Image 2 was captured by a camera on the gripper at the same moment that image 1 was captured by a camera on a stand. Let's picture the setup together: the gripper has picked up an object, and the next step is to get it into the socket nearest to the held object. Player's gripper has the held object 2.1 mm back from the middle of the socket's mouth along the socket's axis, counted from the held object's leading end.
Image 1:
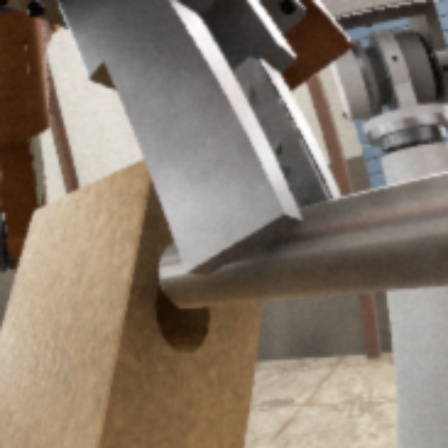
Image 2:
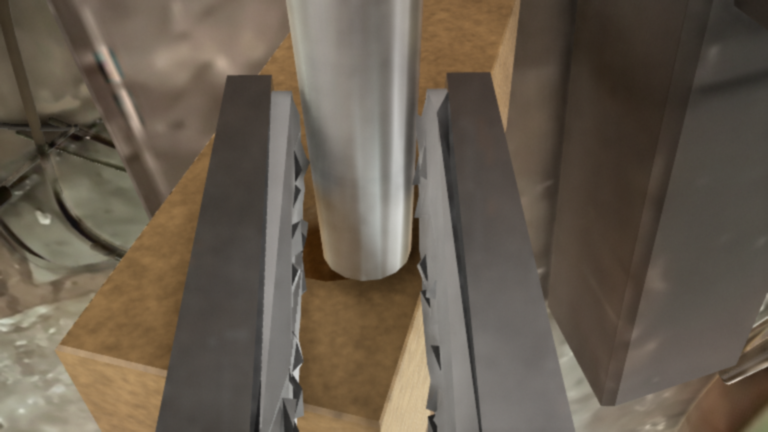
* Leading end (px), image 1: (175, 276)
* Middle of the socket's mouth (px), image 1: (184, 311)
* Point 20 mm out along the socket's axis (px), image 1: (285, 298)
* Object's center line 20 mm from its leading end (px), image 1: (280, 257)
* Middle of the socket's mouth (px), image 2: (333, 238)
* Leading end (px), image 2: (367, 255)
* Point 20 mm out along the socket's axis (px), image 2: (320, 118)
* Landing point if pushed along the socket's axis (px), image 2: (368, 266)
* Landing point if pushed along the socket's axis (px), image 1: (166, 278)
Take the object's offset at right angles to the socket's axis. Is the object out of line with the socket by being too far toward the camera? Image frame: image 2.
Yes
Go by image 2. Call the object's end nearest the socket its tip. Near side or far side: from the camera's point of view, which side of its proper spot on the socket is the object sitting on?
Near side
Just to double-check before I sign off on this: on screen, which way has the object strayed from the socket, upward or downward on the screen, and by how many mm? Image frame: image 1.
Upward, 6 mm
